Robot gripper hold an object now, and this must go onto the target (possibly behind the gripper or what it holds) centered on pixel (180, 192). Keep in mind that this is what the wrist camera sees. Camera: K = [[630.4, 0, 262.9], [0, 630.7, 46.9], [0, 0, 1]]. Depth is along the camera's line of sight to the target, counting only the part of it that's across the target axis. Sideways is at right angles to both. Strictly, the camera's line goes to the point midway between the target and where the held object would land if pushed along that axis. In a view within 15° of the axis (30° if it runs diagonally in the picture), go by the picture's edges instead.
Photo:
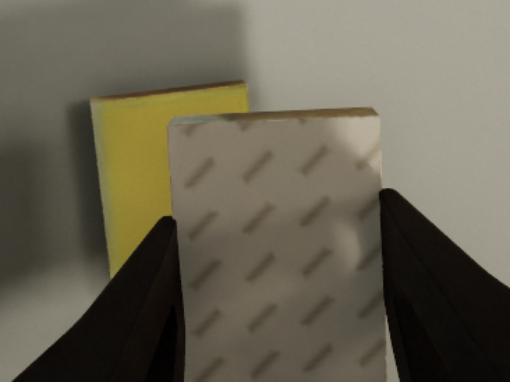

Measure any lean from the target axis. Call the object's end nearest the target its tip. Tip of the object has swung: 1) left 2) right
2
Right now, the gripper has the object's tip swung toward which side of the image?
Right
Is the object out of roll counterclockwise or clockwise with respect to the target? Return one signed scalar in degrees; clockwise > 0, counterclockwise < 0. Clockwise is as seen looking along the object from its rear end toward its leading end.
2
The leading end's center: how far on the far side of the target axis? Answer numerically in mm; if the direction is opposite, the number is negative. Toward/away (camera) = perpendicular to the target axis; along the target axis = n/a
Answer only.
0
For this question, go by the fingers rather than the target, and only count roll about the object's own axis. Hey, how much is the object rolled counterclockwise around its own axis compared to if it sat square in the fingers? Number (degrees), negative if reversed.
-1
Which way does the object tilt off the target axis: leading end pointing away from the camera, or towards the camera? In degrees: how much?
away, 8°
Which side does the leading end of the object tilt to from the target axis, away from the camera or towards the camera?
away
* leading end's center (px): [278, 243]
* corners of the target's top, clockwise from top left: [89, 105], [247, 86], [261, 270], [112, 298]
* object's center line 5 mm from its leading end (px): [279, 255]
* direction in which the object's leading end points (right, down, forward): [0.00, -0.10, 0.99]
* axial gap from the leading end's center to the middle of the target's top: 44 mm
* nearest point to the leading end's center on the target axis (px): [208, 280]
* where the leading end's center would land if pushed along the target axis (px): [232, 166]
